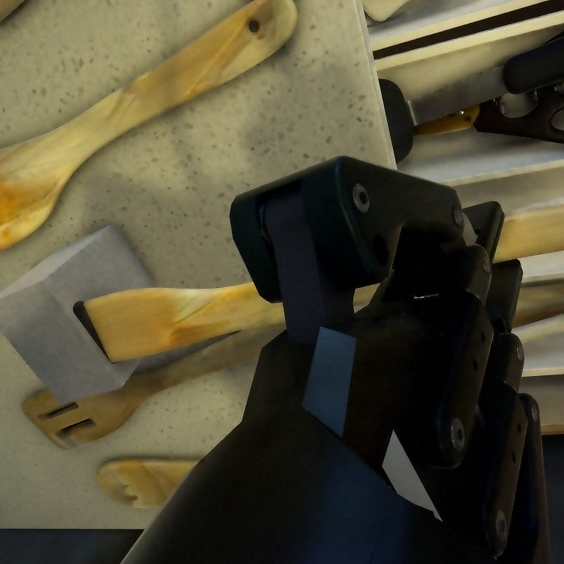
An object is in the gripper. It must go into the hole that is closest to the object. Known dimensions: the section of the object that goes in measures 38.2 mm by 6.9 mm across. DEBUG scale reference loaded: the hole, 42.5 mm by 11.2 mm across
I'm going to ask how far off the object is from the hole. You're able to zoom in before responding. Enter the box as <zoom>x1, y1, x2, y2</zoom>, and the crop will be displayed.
<zoom>0, 180, 300, 480</zoom>
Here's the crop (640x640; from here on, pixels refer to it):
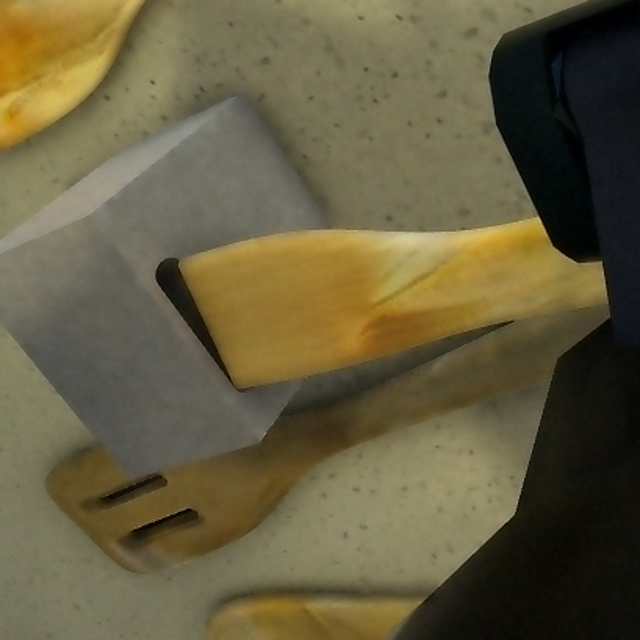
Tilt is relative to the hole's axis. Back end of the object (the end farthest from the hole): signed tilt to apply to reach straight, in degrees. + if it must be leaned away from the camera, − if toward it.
8°
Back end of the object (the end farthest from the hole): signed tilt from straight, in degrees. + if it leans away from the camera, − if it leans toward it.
-8°
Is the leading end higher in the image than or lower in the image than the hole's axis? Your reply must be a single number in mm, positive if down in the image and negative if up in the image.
0
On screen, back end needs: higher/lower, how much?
Higher, 3°
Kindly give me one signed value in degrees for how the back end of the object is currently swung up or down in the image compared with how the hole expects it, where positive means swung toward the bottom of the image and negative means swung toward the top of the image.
+3°
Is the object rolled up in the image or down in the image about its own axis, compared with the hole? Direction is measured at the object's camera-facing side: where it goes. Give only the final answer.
up
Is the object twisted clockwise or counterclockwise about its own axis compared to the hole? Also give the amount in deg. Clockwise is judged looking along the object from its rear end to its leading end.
clockwise, 13 deg
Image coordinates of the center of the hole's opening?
[209, 325]
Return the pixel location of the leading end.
[210, 324]
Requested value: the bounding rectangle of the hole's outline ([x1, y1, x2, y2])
[155, 257, 258, 392]
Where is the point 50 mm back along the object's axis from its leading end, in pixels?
[344, 289]
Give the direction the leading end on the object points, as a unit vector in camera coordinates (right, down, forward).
[-0.83, 0.22, 0.52]
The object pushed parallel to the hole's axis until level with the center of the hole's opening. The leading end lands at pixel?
[208, 325]
